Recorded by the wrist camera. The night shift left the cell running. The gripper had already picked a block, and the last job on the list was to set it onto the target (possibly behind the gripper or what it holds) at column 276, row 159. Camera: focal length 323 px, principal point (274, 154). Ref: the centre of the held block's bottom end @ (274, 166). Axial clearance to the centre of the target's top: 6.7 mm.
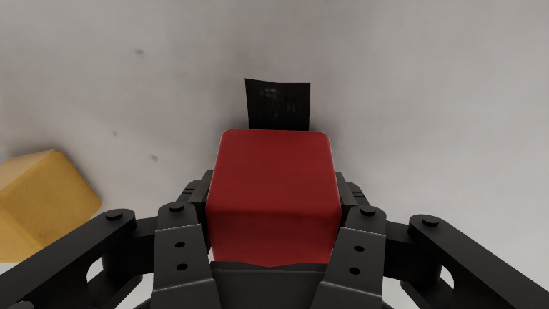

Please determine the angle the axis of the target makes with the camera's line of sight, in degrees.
38

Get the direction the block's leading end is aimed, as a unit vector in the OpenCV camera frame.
[0.02, -0.66, 0.75]

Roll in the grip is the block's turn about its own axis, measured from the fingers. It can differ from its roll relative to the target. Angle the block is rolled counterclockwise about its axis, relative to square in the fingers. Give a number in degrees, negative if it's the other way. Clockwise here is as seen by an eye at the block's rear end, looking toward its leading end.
-1

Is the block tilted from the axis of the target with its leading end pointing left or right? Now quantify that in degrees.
12° left

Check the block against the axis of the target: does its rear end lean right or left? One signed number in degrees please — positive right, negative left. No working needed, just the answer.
12

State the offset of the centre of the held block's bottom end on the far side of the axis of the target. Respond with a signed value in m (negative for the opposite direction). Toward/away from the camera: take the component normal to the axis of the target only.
-0.001

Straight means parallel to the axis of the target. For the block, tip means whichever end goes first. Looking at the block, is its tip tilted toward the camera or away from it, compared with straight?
toward

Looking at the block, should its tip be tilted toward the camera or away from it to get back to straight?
away

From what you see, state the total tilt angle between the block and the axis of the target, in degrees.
12
